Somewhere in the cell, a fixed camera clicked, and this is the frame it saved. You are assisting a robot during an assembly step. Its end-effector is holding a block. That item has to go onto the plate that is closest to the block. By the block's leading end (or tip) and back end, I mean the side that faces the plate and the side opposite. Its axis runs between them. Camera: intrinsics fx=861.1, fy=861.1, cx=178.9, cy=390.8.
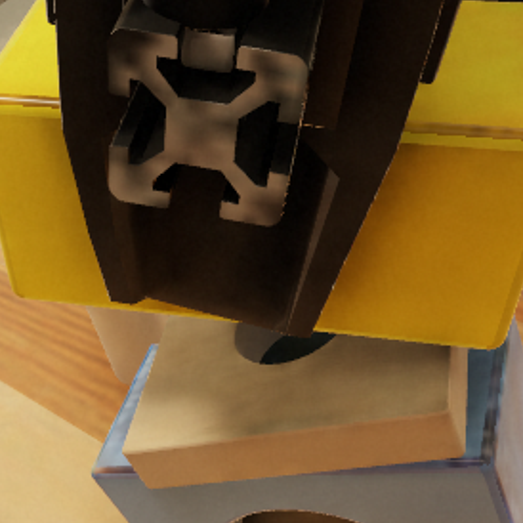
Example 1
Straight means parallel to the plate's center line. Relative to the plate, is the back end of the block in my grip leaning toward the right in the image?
Yes
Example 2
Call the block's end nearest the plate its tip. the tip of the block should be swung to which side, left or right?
right
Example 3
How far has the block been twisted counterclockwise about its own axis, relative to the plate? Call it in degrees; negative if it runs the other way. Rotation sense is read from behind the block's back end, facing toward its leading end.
1
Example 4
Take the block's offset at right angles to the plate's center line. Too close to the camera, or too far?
Too close.
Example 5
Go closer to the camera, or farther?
Farther.
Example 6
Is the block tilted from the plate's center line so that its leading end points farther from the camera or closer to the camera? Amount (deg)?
farther, 12°
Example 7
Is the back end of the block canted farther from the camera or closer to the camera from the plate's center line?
closer
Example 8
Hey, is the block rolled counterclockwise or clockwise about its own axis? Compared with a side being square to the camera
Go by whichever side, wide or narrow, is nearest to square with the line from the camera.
clockwise
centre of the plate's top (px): (293, 319)
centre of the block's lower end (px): (261, 254)
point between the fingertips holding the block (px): (241, 202)
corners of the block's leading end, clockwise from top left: (73, 173), (495, 208), (502, 356), (11, 302)
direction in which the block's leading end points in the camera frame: [0.05, 0.65, 0.76]
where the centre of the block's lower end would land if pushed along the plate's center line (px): (294, 322)
